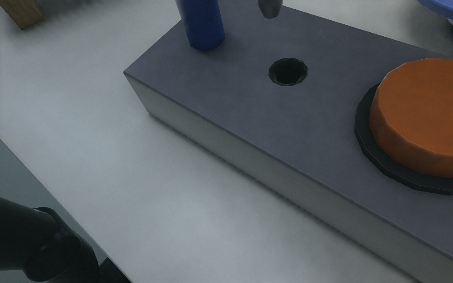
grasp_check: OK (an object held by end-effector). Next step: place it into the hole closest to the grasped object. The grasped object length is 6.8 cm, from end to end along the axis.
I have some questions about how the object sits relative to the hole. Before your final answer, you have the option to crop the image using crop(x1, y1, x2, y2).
crop(210, 0, 350, 140)
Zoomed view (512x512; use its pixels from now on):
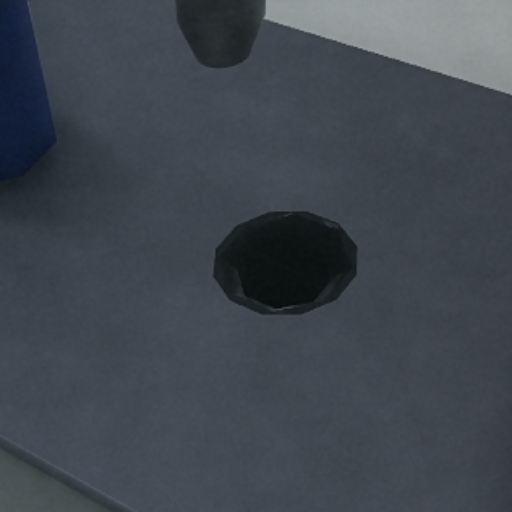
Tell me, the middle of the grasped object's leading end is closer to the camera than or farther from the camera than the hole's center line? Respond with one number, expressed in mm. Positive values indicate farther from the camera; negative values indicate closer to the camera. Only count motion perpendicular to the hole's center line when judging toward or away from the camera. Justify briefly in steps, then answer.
Bottom at [223, 56], hole at [284, 261]
Gap along the axis ≈ 23.1 mm
Pushed straight in, it lands at [233, 236]
Its miss has a component of 28.1 px farther from the camera
Scale that way ≈ 6.7 px/mm
Offset = 28.1 / 6.7 = 4.2 mm
Answer: 4.2
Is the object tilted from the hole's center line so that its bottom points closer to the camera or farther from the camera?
closer
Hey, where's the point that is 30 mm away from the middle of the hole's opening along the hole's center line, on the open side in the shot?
[283, 11]
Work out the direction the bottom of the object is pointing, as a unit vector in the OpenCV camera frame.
[0.16, 0.63, 0.76]
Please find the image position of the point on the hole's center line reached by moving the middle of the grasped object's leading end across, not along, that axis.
[283, 79]
